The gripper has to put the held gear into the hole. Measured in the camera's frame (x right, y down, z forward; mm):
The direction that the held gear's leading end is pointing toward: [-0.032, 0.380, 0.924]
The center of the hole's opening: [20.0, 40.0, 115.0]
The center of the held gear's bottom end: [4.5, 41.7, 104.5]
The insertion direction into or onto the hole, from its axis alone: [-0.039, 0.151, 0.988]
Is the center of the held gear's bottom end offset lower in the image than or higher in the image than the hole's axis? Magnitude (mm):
Lower, 3 mm

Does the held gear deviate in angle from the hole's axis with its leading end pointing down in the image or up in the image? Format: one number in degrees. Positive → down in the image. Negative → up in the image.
14

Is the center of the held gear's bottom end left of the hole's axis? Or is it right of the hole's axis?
Left
